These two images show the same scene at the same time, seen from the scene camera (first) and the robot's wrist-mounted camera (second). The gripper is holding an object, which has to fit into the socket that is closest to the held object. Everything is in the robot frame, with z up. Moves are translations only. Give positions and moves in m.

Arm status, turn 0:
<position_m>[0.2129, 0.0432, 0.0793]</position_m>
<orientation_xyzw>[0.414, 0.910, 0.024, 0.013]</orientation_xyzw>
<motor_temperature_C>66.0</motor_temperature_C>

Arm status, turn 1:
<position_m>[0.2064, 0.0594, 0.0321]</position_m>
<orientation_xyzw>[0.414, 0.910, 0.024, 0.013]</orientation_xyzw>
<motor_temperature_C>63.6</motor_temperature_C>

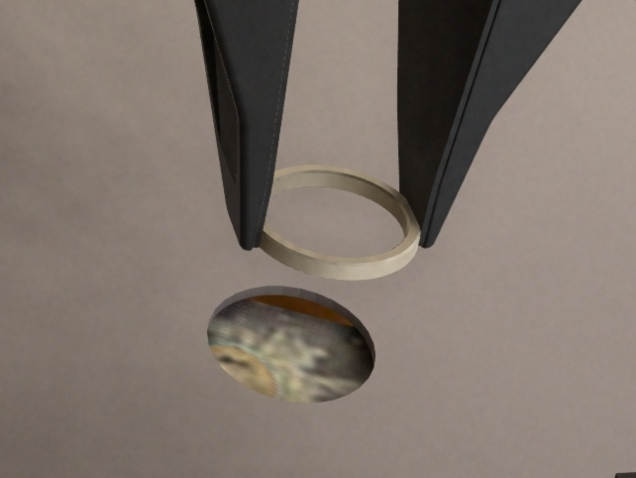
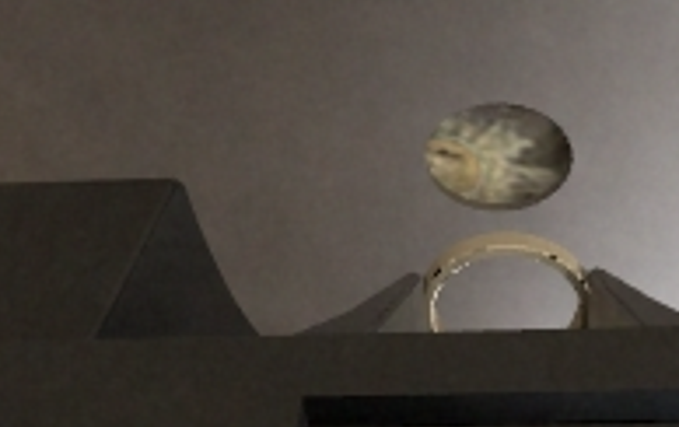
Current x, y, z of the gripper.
[0.2064, 0.0594, 0.0321]
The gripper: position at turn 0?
[0.2129, 0.0432, 0.0793]
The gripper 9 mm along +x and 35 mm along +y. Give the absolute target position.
[0.2154, 0.0944, 0.0321]
